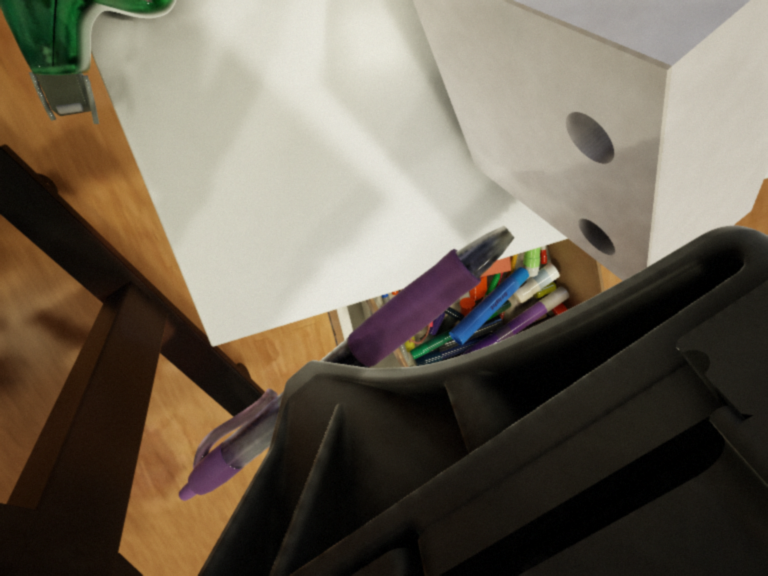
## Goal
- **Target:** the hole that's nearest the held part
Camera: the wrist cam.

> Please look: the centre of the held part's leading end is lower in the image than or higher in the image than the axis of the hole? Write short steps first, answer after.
Leading end at (509, 231), hole at (589, 138)
Gap along the axis ≈ 29.0 mm
Pushed straight in, it lands at (597, 157)
Its miss has a component of 19.8 px down in the image
Scale that way ≈ 3.98 px/mm
Offset = 19.8 / 3.98 = 5.0 mm
Final answer: lower

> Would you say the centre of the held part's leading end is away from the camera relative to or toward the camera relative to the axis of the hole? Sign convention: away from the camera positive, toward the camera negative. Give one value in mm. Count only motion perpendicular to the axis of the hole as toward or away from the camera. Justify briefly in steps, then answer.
Leading end at (509, 231), hole at (589, 138)
Gap along the axis ≈ 29.0 mm
Pushed straight in, it lands at (597, 157)
Its miss has a component of 6.2 px away from the camera
Scale that way ≈ 1.96 px/mm
Offset = 6.2 / 1.96 = 3.2 mm
Final answer: 3.2

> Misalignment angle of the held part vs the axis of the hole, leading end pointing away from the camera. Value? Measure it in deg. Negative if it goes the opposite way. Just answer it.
-17

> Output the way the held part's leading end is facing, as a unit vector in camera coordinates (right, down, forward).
[0.72, -0.61, -0.32]

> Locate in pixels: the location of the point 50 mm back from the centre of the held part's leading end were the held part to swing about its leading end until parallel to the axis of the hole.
(360, 355)
